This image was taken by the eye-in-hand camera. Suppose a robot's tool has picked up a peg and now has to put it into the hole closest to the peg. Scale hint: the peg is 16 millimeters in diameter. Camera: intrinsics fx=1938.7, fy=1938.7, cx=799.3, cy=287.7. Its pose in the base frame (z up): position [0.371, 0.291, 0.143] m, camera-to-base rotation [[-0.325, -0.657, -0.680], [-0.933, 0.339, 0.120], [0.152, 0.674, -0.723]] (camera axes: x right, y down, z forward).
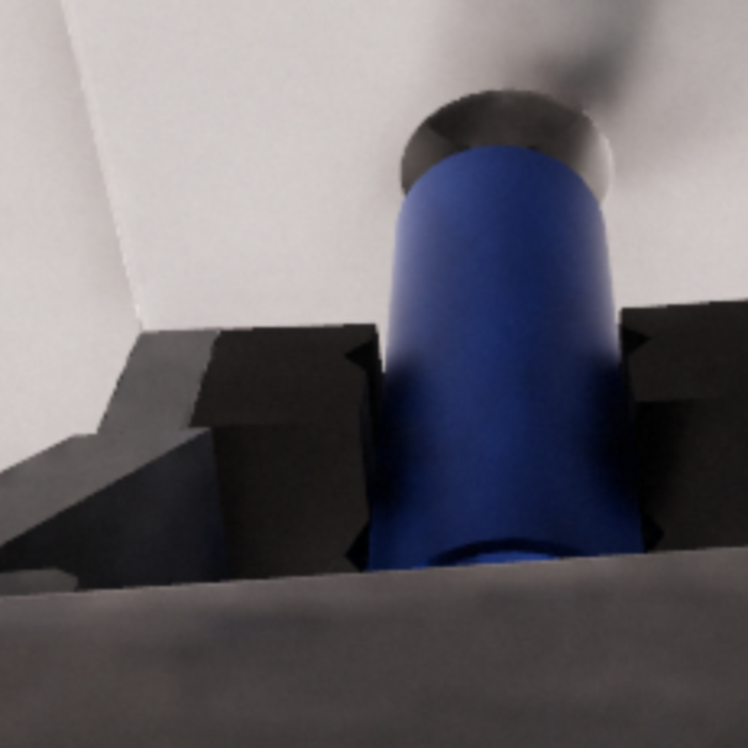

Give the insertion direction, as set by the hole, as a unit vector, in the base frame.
[0.00, 0.00, -1.00]
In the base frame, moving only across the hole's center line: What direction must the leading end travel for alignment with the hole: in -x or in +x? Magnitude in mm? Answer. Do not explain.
-x, 1.8 mm
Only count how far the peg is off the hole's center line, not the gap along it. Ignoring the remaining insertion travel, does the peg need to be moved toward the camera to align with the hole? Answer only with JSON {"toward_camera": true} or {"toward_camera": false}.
{"toward_camera": false}
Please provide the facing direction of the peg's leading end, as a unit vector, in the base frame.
[-0.21, 0.06, -0.98]
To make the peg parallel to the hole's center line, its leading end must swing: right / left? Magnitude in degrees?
left, 1.1°
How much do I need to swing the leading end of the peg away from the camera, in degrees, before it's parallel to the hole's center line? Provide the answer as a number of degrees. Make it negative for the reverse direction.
-12.5
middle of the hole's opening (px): (507, 174)
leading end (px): (501, 236)
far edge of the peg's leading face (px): (507, 326)
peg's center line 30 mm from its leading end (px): (505, 461)
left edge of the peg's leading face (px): (395, 242)
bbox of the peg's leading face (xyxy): [395, 143, 605, 325]
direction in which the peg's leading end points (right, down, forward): [-0.14, -0.50, 0.85]
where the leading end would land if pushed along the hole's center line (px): (496, 159)
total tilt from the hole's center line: 12.6°
